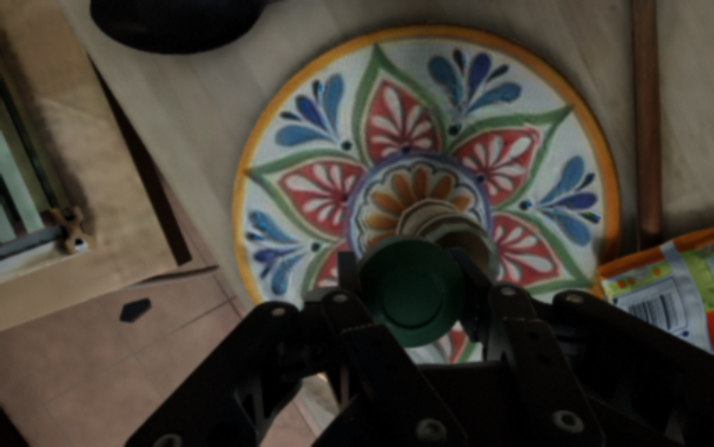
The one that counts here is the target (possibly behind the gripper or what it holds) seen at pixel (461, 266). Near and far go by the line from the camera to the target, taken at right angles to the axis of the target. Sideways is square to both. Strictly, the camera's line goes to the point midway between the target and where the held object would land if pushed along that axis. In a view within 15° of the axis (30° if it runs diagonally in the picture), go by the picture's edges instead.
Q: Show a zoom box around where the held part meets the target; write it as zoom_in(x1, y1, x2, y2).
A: zoom_in(150, 67, 530, 447)
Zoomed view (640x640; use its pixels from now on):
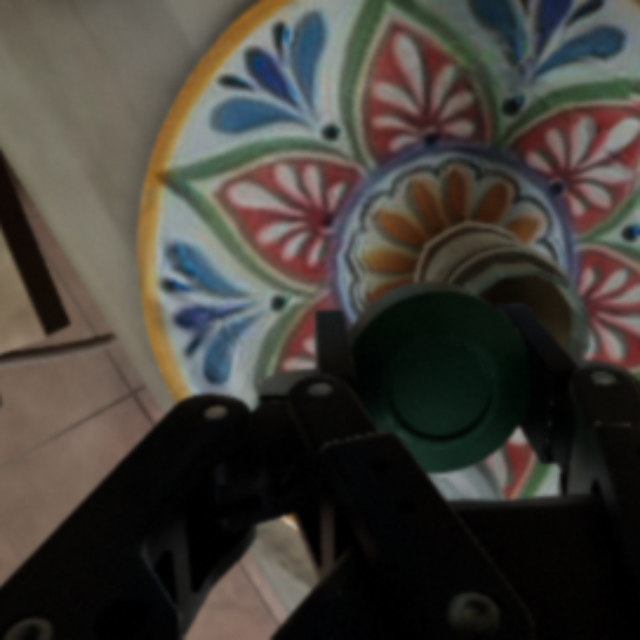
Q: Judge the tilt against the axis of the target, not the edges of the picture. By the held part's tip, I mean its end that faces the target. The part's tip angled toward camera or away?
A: toward
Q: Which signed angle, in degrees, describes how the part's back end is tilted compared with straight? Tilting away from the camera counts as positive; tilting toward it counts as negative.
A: +4°
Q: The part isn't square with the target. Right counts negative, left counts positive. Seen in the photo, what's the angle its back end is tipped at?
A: -3°
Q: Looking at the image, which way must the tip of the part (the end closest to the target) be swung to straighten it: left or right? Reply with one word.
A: right
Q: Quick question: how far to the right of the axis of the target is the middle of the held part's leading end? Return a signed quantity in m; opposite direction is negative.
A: -0.0239
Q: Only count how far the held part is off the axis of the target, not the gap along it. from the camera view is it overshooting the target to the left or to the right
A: to the left
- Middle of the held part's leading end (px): [426, 363]
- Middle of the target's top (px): [523, 335]
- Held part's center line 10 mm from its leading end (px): [434, 377]
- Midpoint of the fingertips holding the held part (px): [416, 340]
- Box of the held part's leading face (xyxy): [342, 280, 510, 443]
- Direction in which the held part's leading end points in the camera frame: [-0.06, -0.17, 0.98]
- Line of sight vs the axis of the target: 19 degrees
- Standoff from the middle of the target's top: 0.0156 m
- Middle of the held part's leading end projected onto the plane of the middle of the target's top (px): [421, 346]
